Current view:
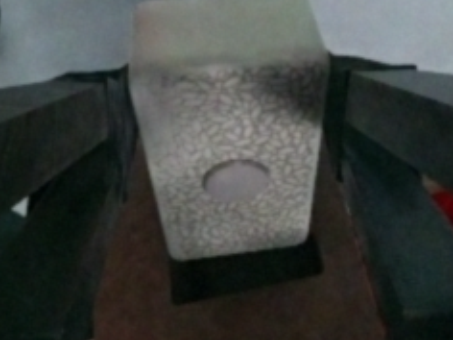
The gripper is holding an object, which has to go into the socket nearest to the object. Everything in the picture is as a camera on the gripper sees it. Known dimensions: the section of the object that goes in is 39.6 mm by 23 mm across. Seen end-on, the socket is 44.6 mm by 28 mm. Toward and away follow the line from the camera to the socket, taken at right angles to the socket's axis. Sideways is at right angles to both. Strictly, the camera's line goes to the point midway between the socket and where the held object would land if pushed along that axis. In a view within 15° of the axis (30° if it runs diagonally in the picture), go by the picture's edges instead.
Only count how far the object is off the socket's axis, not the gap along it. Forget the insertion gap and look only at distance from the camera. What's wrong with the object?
Too far from the camera.
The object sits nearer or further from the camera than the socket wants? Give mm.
Further, 5.5 mm.
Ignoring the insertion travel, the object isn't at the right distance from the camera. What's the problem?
It's too far from the camera.
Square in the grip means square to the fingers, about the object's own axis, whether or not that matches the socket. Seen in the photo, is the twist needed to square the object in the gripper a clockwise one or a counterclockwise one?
It's a clockwise twist.
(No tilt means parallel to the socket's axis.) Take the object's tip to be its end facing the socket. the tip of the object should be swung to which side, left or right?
right
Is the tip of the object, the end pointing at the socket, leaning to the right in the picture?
No
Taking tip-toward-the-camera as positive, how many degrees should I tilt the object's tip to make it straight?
-2 degrees
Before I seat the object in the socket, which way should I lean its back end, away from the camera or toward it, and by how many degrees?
Toward the camera, by 2 degrees.
